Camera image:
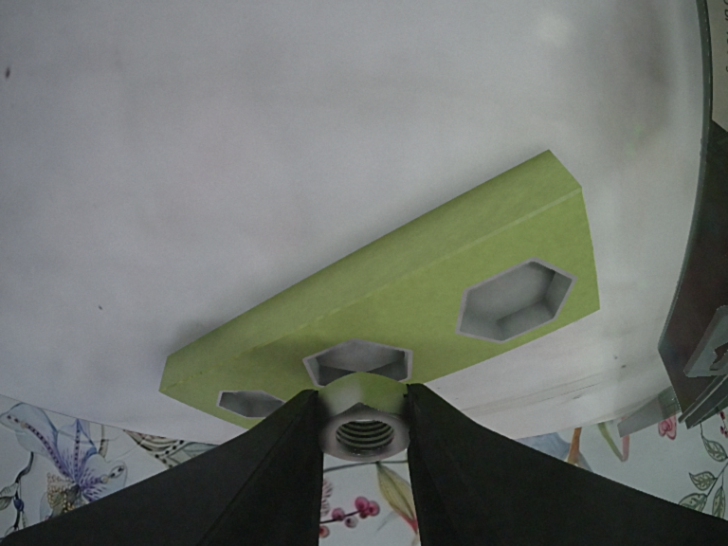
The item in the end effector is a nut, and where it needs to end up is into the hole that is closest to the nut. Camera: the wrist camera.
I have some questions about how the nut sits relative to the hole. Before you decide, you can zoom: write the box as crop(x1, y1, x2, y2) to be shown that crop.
crop(260, 310, 480, 530)
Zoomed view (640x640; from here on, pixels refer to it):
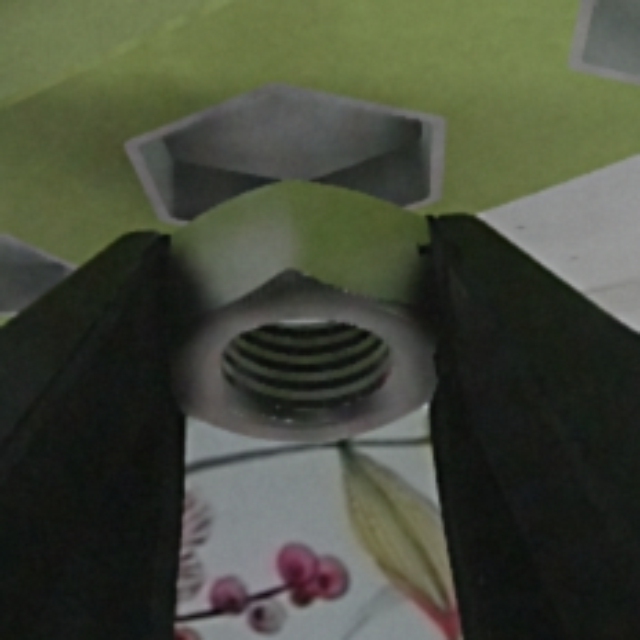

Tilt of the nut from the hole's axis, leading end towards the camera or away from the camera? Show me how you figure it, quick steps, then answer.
If it were straight, the nut would be seen about 68° from end-on
It's seen about 51° from end-on
Its rear end leans 68 - 51 = 17° towards the camera, so its leading end points away from the camera
So: away

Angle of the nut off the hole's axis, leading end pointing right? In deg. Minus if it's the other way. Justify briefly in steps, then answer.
Leading end at (301, 269)
10 mm back along its center line: (304, 358)
If it were straight, that would be at (307, 372)
The difference has a component of 1.9 px left
At about 11.78 px/mm, that's 1.9 / 11.78 = 0.2 mm
Its rear end leans asin(0.2 / 10) = 1° that way, so its leading end points right
So: +1

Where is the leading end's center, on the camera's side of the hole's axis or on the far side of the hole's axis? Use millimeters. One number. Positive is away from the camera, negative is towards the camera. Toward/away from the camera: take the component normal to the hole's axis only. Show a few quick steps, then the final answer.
Leading end at (301, 269), hole at (292, 175)
Gap along the axis ≈ 11.4 mm
Pushed straight in, it lands at (294, 160)
Its miss has a component of 14.5 px towards the camera
Scale that way ≈ 4.77 px/mm
Offset = 14.5 / 4.77 = 3.0 mm
So: -3.0

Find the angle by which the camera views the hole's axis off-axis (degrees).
62
